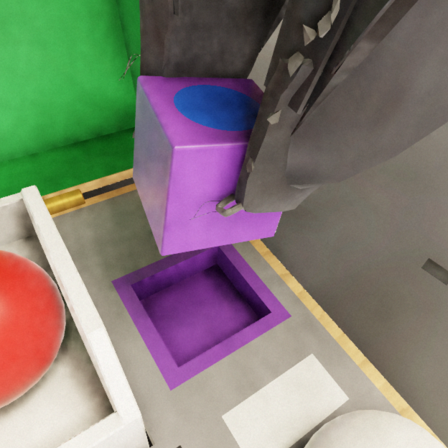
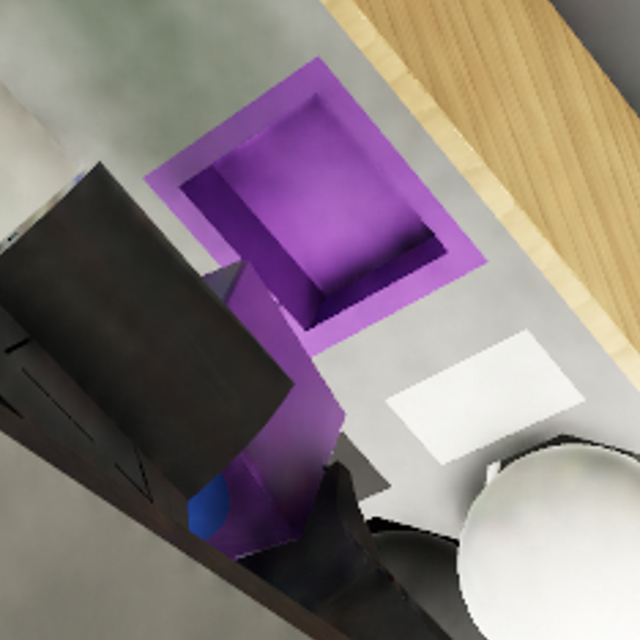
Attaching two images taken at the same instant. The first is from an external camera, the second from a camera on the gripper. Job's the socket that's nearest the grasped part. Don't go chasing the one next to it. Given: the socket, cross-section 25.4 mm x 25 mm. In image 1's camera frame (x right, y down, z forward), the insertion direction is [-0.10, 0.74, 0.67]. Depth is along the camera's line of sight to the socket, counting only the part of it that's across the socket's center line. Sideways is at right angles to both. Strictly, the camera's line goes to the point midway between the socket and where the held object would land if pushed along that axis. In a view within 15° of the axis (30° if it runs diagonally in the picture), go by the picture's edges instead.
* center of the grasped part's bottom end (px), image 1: (202, 207)
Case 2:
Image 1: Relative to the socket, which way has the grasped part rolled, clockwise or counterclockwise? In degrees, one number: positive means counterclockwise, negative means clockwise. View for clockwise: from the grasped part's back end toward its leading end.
-10
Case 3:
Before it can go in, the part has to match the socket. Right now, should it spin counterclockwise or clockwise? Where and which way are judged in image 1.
counterclockwise
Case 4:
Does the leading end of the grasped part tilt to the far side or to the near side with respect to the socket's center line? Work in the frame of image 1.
near side
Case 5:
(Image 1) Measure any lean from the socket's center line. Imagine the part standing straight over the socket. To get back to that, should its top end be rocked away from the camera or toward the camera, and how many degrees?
Toward the camera, 3 degrees.
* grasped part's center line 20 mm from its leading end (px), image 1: (218, 117)
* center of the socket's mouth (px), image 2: (311, 219)
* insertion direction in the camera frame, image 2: [0.36, -0.60, 0.71]
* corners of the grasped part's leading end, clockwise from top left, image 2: (84, 321), (248, 254), (350, 415), (188, 471)
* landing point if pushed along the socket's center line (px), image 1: (202, 298)
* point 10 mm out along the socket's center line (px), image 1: (200, 273)
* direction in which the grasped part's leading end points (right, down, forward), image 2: [0.25, -0.57, 0.79]
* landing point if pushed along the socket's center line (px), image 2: (313, 219)
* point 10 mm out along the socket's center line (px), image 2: (282, 263)
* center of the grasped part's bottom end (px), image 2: (216, 368)
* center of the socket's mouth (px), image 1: (200, 298)
